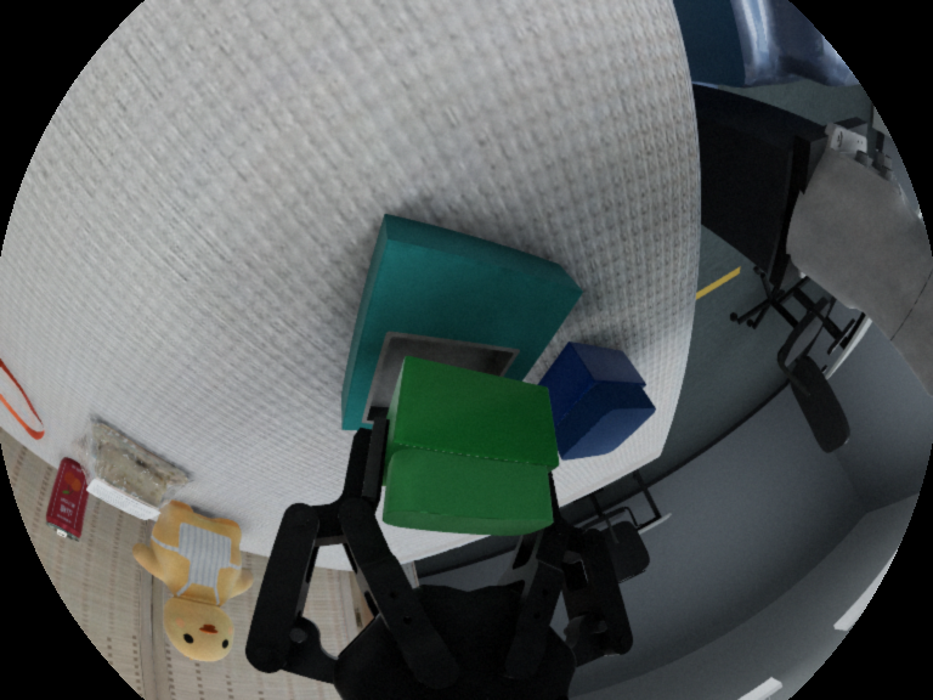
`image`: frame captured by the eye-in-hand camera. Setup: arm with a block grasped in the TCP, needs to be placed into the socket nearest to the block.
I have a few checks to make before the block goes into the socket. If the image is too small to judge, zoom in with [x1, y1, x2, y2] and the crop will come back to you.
[250, 110, 670, 530]
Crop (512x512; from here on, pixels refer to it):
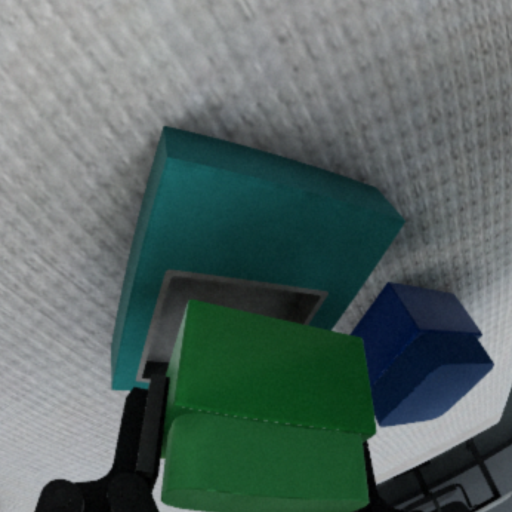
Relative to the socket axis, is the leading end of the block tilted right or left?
right
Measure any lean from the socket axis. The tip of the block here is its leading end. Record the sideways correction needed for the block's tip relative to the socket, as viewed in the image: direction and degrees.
Left, 14°
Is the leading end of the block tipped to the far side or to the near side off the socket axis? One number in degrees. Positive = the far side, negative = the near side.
-1
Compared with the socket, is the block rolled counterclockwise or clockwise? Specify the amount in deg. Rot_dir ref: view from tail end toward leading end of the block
counterclockwise, 4°
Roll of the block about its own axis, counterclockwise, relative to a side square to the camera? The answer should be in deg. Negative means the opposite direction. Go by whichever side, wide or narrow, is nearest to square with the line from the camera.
-18
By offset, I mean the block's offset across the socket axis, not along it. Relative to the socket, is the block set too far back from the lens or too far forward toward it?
Too far forward toward the lens, 6.9 mm.
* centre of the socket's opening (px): (226, 340)
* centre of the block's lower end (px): (252, 367)
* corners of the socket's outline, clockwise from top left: (172, 275), (321, 295), (264, 383), (141, 378)
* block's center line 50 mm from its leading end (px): (250, 493)
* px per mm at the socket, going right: 2.3
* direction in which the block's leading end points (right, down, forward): [0.00, -0.73, 0.68]
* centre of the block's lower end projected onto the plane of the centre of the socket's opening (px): (240, 325)
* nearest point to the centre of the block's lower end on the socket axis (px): (236, 381)
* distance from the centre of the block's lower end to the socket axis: 1.02 cm
